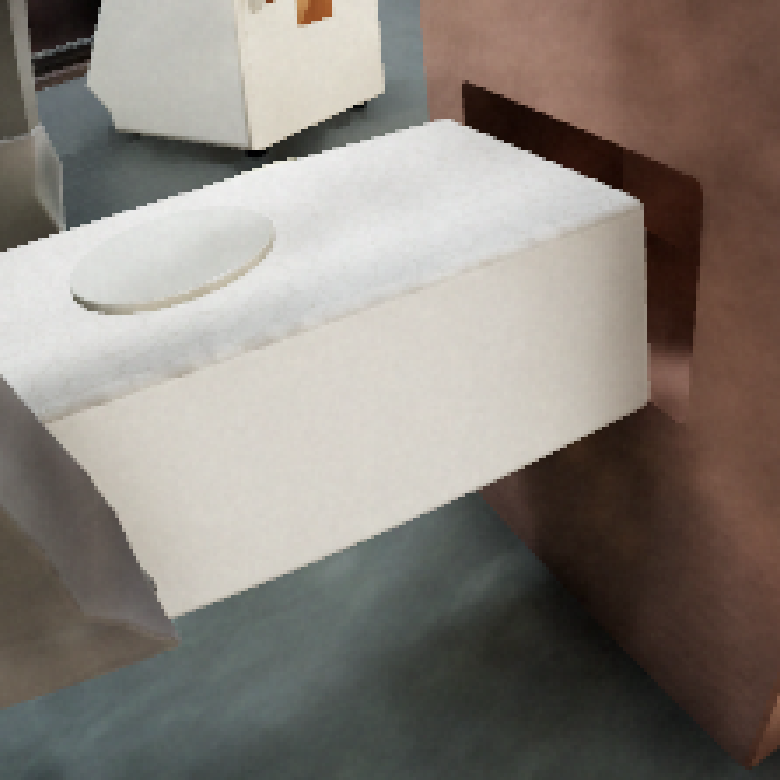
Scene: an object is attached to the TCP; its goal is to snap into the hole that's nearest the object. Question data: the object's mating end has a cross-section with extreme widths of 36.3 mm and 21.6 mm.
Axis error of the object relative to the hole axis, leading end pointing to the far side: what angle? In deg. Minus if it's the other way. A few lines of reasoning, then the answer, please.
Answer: If it were straight, the object would be seen about 61° from end-on
It's seen about 62° from end-on
Its back end leans 62 - 61 = 1° to the far side, so its leading end points to the near side
Answer: -1
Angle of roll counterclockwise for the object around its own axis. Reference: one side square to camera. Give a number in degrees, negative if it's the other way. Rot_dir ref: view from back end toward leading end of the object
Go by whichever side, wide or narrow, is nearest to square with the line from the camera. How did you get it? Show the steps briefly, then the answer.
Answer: Across its leading end, its midline runs from (530, 148) to (548, 332)
Square to the camera, that would run from (505, 149) to (575, 341)
So it's rolled about 29° clockwise
Answer: -29
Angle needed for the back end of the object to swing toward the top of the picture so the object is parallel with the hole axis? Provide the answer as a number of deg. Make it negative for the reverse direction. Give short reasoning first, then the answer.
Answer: Leading end at (540, 245)
50 mm back along its center line: (69, 414)
If it were straight, that would be at (63, 403)
The difference has a component of 12.2 px toward the bottom of the picture
At about 11.35 px/mm, that's 12.2 / 11.35 = 1.1 mm
Its back end leans asin(1.1 / 50) = 1° that way, so its leading end points toward the top of the picture
Answer: +1
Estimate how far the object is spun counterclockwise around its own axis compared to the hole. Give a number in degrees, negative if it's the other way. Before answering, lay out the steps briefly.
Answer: Across its leading end, its midline runs from (530, 148) to (548, 332)
Matched to the hole, that would run from (534, 150) to (545, 329)
So it's rolled about 3° counterclockwise
Answer: +3
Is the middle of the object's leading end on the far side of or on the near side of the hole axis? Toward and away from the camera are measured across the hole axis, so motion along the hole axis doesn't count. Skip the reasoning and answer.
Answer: far side
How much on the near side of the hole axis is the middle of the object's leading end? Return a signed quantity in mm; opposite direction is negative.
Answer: -2.7
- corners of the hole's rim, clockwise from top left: (460, 79), (704, 182), (685, 428), (474, 267)
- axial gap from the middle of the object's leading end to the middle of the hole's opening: 1.3 mm
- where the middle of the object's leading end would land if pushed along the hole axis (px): (550, 242)
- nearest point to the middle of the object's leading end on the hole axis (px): (551, 238)
